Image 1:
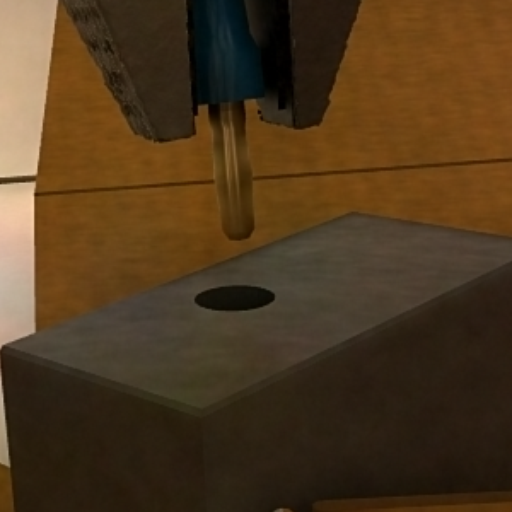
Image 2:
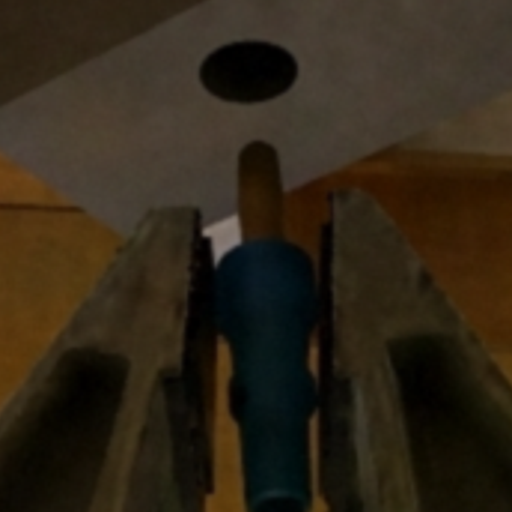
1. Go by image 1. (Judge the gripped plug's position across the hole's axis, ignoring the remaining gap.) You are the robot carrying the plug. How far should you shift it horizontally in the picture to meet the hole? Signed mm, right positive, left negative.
-0.8 mm
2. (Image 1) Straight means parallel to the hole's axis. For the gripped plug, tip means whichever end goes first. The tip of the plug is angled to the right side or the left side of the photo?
It is angled to the right side.
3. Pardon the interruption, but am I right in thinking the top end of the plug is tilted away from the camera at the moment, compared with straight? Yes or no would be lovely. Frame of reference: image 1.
Yes
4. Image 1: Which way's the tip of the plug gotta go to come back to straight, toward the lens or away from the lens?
Away
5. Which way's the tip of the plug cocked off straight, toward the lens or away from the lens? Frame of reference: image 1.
Toward
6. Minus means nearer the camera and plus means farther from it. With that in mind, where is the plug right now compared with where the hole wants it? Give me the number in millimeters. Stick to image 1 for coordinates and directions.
-1.6 mm
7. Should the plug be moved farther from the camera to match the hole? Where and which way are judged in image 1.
Yes
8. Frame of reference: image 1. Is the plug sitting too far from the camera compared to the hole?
No
